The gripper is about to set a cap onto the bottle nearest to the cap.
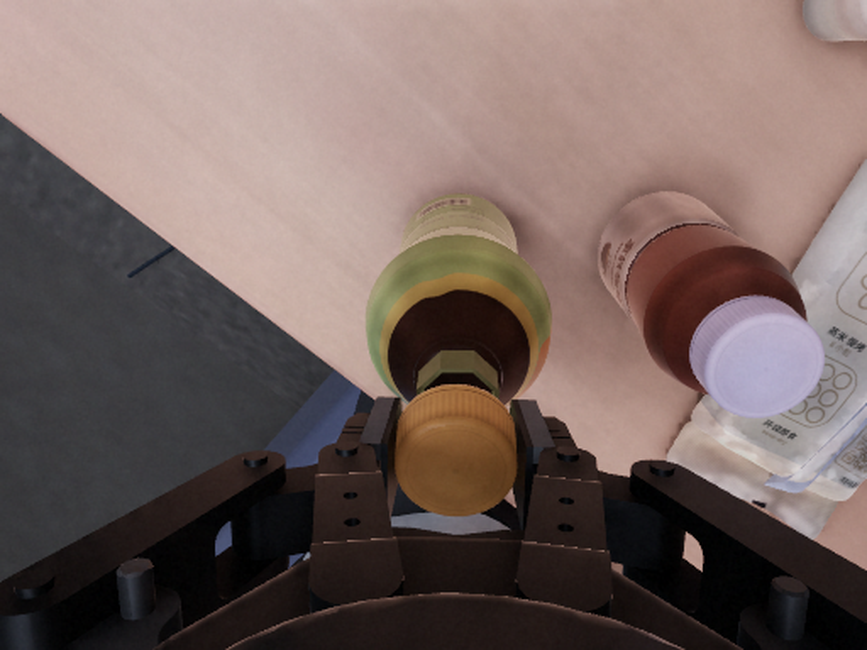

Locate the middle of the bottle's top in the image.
(457, 405)
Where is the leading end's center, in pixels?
(455, 433)
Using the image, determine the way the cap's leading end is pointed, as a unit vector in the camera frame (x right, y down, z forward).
[0.04, -0.43, 0.90]
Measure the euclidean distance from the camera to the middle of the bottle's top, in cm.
19.6 cm
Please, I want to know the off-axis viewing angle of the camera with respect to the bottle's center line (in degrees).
29°
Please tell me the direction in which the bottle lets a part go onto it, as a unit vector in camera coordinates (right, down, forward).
[0.04, -0.37, 0.93]
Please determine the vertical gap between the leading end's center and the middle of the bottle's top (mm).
21 mm
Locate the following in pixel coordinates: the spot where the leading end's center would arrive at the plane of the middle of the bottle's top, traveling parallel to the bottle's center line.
(456, 396)
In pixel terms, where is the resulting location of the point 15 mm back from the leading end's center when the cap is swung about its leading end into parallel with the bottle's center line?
(455, 465)
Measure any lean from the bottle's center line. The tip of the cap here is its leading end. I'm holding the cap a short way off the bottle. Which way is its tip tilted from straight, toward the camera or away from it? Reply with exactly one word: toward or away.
toward
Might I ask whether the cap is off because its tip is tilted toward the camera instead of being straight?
Yes
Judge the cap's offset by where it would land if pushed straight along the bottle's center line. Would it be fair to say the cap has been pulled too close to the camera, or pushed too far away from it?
pulled
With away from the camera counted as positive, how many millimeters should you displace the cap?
3 mm
